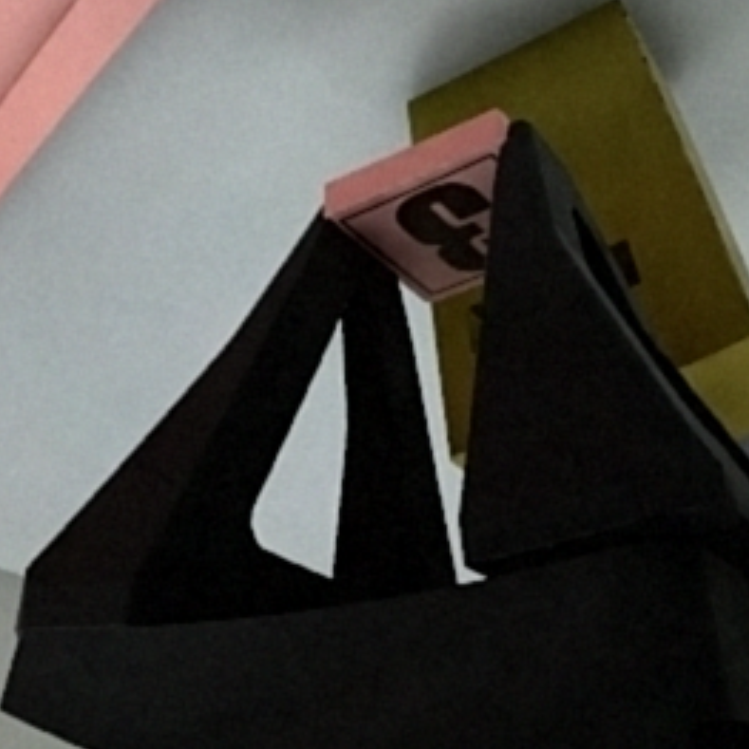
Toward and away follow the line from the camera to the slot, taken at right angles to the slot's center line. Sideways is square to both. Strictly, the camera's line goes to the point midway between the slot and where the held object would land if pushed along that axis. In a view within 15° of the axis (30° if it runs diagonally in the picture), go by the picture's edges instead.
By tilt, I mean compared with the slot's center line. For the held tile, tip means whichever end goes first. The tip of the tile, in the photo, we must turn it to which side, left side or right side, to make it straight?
left
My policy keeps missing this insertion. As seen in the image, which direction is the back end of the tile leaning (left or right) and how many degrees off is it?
Left, 4 degrees
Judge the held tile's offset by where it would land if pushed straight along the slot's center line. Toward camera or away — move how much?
7.9 mm away from the camera.
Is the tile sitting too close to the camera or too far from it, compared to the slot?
Too close
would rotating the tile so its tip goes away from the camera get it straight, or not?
no
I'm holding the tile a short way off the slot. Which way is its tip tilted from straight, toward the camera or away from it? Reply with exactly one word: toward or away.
away
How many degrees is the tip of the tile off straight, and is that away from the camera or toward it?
3°, away from the camera
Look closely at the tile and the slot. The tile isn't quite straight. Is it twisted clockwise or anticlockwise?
clockwise
